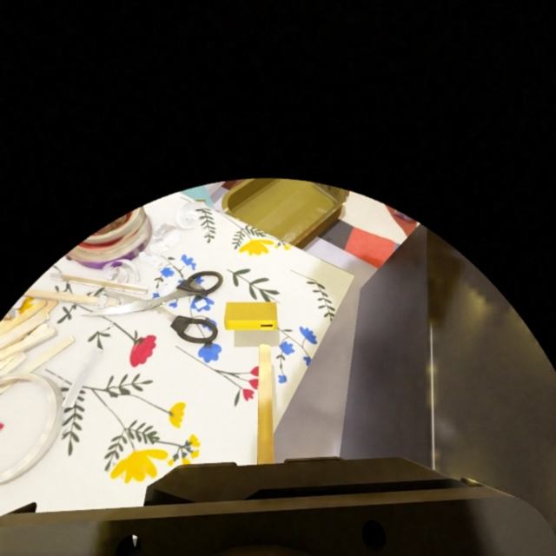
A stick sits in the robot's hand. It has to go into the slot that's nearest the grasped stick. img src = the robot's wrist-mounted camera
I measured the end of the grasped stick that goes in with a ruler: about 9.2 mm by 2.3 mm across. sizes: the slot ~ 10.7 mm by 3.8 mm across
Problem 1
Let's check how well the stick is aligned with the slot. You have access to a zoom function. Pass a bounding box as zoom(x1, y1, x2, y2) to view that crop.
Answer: zoom(200, 290, 300, 390)
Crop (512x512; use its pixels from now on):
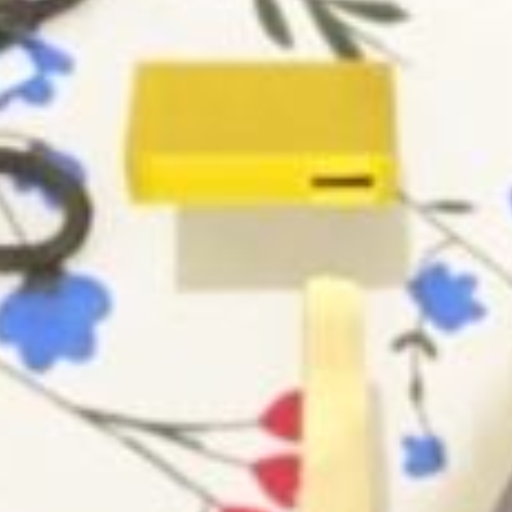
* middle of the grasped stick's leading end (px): [332, 283]
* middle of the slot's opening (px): [343, 182]
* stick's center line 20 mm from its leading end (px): [333, 390]
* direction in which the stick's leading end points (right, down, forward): [-0.05, -0.56, 0.83]
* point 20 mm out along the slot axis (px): [346, 285]
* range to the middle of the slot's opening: 21.9 cm
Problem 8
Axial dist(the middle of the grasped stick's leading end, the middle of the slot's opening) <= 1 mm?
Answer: no
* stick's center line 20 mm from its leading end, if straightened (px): [334, 400]
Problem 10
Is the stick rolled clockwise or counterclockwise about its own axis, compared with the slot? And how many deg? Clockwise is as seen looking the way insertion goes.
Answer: Hard to tell from this view: probably between 32 deg clockwise and 1 deg clockwise. I'd look again from closer, or from another side.
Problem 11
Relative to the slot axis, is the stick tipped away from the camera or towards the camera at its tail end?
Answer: towards
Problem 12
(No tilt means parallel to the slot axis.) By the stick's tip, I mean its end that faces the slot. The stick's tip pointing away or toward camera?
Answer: away
